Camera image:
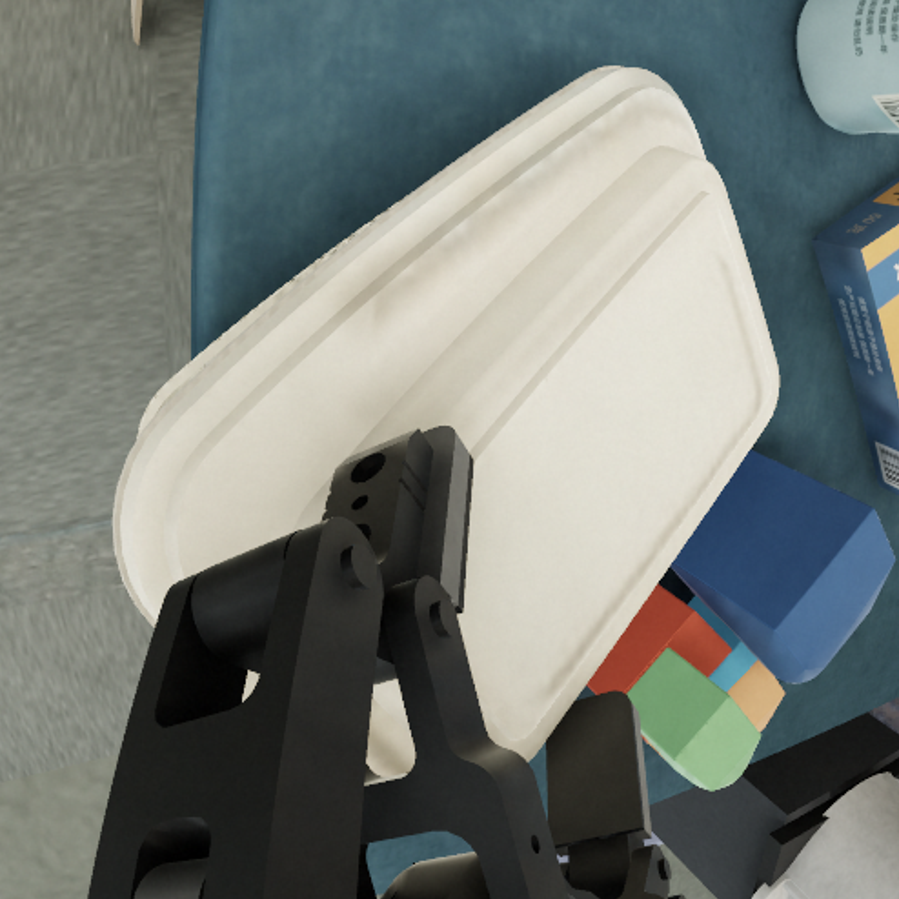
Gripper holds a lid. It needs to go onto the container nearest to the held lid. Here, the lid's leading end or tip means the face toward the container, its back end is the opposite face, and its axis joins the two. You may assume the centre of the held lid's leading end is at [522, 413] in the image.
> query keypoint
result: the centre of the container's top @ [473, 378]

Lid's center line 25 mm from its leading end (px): [600, 424]
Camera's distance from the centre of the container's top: 23.3 cm
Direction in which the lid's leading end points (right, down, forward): [-0.75, -0.22, 0.62]
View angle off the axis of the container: 28 deg
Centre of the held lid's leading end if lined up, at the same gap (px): [540, 413]
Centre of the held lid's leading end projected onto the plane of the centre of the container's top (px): [457, 378]

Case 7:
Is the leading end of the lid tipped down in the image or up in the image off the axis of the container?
Down

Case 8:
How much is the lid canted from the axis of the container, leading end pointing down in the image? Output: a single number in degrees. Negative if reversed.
15

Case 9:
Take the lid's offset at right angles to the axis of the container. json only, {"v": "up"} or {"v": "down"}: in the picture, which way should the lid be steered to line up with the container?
{"v": "up"}

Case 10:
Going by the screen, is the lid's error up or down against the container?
The error is down on the screen.

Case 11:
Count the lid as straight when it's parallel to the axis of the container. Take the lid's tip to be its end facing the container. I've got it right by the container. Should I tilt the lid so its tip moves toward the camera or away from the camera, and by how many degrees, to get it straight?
Tip away from the camera, 11°

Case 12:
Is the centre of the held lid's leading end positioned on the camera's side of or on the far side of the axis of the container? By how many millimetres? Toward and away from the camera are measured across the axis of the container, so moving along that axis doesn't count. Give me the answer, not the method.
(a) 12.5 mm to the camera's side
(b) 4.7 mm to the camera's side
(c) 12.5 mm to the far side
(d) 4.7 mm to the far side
b

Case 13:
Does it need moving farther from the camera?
Yes.

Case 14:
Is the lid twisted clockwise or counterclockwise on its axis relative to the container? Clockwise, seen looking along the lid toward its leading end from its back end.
Clockwise

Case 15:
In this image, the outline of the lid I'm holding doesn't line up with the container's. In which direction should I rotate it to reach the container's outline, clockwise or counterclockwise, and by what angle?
Counterclockwise, 3°.
